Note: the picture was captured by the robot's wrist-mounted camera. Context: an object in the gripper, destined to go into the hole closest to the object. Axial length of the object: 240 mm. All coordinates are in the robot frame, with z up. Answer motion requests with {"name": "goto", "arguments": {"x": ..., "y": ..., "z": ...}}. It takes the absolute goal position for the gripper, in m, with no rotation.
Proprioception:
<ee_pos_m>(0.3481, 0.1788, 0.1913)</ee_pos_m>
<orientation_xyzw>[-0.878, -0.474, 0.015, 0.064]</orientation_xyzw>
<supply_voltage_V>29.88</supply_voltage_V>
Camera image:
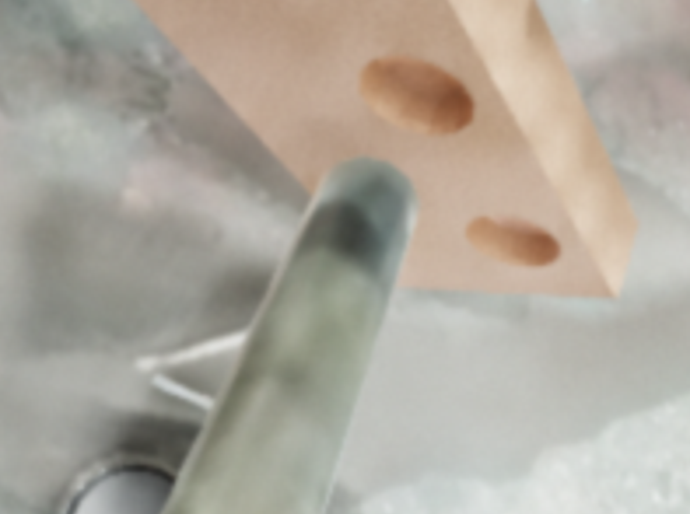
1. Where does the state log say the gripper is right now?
(0.3481, 0.1788, 0.1913)
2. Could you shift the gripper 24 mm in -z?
{"name": "goto", "arguments": {"x": 0.3481, "y": 0.1788, "z": 0.1673}}
